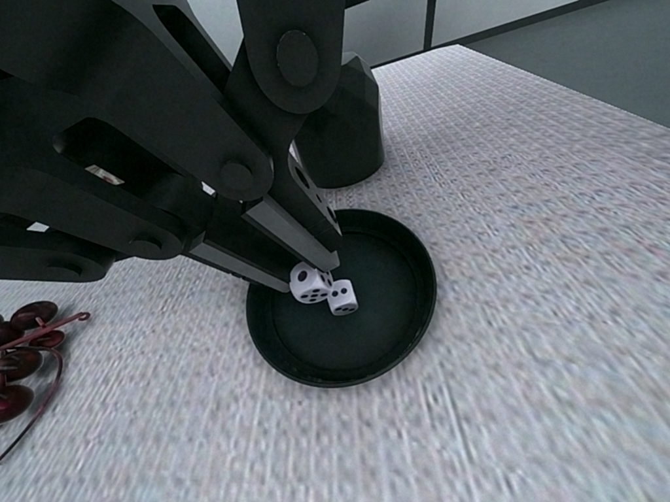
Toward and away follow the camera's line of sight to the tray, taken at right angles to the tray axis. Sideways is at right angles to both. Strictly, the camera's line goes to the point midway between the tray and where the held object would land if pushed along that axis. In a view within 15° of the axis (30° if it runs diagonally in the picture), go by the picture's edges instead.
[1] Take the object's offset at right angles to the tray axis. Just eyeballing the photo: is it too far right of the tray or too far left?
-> It's too far left.
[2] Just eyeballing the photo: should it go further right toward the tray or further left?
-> It should go further right.
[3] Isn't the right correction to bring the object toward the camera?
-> No
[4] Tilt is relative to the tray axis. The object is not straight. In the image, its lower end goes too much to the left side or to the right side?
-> right
